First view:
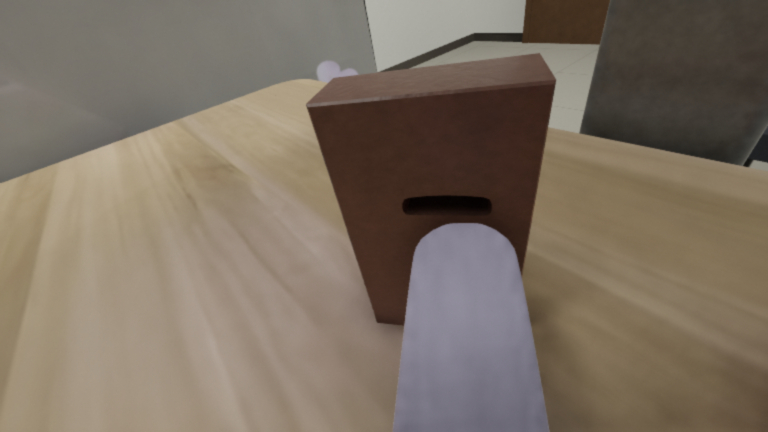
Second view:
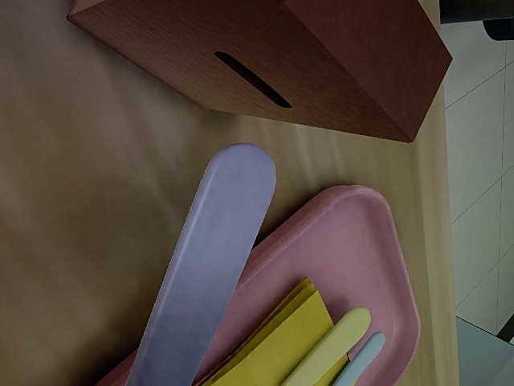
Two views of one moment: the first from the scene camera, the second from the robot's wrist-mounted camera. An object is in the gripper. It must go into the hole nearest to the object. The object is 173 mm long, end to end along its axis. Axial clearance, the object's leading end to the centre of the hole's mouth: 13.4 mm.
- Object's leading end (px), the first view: (465, 225)
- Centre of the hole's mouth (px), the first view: (445, 205)
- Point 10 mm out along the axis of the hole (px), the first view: (442, 231)
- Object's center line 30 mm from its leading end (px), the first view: (462, 352)
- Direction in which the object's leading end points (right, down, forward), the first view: [0.22, -0.58, 0.78]
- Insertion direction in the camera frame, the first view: [0.21, -0.64, 0.74]
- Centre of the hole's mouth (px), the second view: (256, 82)
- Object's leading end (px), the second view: (259, 147)
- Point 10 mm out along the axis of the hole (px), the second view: (237, 120)
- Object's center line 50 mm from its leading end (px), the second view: (168, 358)
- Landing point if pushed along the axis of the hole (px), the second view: (285, 95)
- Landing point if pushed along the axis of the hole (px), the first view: (466, 190)

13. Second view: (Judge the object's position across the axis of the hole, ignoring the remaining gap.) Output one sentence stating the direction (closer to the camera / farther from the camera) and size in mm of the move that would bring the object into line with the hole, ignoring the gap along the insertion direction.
Move it 1 mm farther from the camera.

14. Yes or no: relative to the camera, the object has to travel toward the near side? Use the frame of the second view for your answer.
No

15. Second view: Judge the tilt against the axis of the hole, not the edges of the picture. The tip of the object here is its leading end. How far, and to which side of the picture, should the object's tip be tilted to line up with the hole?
3° to the right

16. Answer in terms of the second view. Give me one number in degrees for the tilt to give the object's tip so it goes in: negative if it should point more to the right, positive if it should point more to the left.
-3°

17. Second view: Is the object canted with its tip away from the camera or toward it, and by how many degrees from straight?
Tip away from the camera, 3°

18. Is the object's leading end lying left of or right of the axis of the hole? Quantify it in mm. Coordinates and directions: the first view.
Right, 5 mm

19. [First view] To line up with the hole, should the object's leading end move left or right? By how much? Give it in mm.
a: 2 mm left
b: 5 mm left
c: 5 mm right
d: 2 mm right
b

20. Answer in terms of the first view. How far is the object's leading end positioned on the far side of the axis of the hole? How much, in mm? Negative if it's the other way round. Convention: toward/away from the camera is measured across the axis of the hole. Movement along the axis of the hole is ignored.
-5

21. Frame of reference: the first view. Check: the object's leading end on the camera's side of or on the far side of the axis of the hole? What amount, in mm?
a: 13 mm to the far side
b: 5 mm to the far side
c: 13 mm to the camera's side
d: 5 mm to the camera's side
d

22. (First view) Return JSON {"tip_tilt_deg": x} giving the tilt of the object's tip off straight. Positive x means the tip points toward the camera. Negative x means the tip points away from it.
{"tip_tilt_deg": -4}

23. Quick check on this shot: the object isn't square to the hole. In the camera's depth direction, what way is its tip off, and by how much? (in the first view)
Away from the camera, 4°
